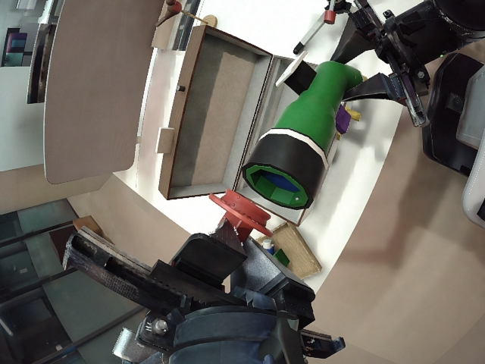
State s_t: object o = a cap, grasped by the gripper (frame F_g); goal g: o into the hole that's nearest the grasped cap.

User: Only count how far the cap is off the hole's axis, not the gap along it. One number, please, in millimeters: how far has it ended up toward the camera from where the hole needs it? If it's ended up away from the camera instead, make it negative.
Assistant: -7 mm
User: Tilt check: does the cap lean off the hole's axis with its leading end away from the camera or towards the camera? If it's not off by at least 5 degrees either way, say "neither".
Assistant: towards
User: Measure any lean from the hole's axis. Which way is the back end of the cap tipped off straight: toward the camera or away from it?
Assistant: The back end is tipped away from the camera.
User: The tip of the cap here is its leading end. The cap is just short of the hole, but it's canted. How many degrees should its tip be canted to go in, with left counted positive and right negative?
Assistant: +3°
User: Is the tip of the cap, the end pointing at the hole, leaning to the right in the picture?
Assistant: Yes
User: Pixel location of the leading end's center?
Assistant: (249, 202)
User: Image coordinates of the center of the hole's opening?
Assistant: (275, 188)
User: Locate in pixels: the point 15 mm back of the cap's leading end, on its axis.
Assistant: (239, 218)
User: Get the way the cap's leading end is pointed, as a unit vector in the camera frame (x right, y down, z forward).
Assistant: [0.54, -0.84, 0.09]
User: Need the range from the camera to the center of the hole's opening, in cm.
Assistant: 18.0 cm
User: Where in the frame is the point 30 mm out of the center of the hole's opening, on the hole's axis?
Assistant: (257, 221)
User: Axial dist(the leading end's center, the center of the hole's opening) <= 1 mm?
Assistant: no
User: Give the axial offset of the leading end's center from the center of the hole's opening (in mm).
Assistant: 18
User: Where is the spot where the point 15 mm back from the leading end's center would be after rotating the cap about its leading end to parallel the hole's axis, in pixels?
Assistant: (240, 218)
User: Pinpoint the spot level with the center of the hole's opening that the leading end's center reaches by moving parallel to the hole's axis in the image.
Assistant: (260, 183)
